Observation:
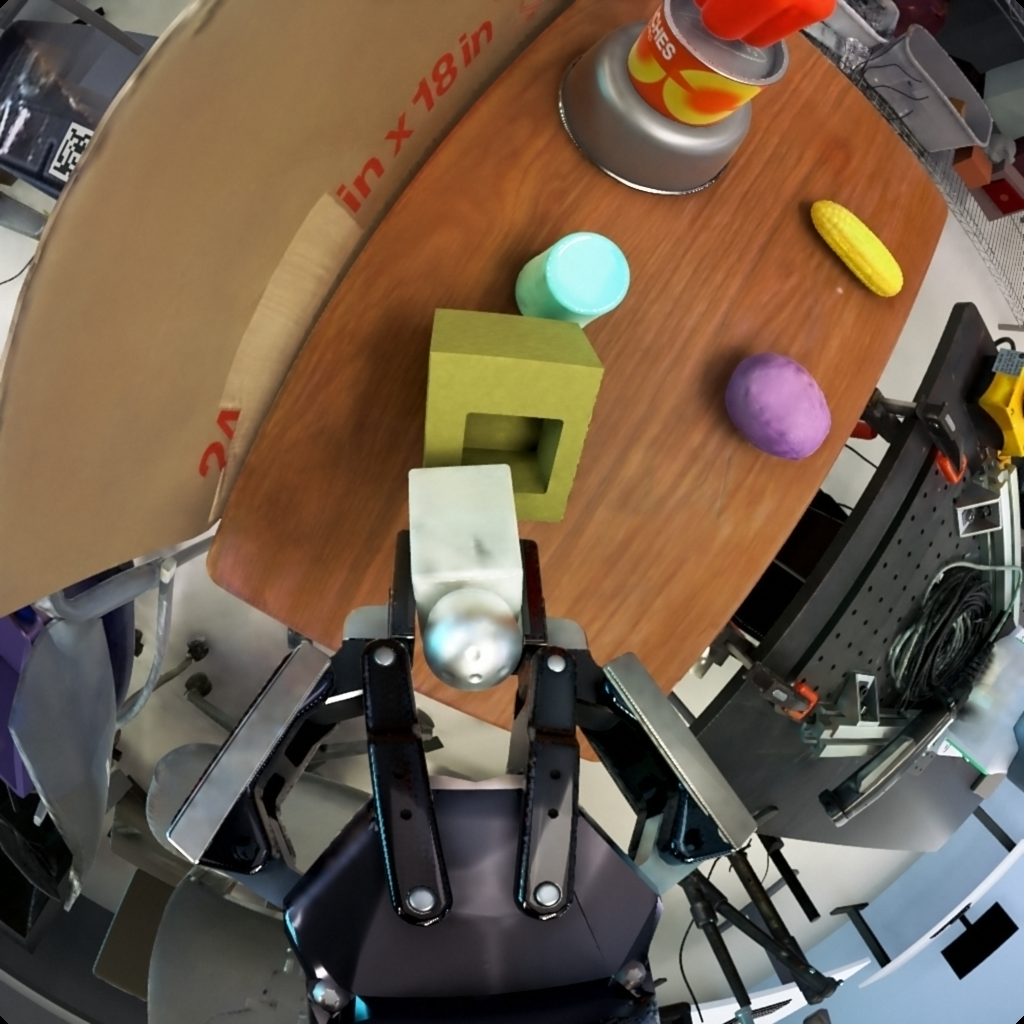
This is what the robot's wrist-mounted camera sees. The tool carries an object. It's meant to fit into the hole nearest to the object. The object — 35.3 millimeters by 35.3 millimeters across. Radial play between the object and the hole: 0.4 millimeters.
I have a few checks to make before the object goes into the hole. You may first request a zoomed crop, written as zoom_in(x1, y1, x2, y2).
zoom_in(270, 350, 790, 870)
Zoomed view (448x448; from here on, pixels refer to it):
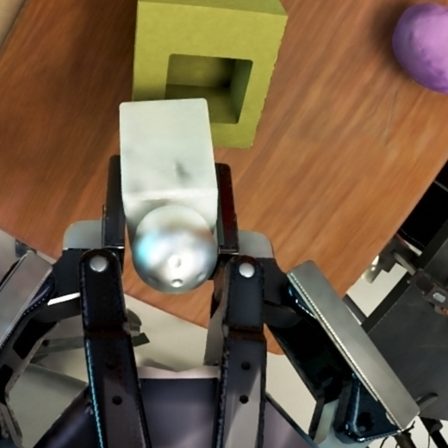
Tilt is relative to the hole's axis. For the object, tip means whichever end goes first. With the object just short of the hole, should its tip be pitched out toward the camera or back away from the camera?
Out toward the camera
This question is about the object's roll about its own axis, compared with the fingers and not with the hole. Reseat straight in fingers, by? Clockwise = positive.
+9°
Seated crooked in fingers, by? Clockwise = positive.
-9°
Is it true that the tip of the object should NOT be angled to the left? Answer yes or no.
yes
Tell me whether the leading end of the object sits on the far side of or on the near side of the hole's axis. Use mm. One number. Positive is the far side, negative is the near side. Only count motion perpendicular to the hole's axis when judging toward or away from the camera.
8
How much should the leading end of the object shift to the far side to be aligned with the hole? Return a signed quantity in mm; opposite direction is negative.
-8
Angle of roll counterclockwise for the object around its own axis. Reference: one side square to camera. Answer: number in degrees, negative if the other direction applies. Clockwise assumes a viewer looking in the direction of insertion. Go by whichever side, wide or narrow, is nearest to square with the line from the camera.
-1
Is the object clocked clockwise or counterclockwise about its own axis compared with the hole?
counterclockwise
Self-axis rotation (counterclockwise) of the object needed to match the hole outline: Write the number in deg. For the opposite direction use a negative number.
-7
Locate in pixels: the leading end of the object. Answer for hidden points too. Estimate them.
(164, 136)
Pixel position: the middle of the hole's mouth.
(206, 91)
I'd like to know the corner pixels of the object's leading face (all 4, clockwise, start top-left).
(119, 101), (206, 96), (205, 168), (127, 172)
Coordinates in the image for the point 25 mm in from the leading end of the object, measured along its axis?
(167, 170)
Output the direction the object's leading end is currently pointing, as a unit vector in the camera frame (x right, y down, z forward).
[-0.12, -0.52, 0.85]
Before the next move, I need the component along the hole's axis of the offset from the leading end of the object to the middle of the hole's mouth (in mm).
19
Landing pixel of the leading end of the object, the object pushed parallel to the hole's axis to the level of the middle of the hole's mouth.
(164, 109)
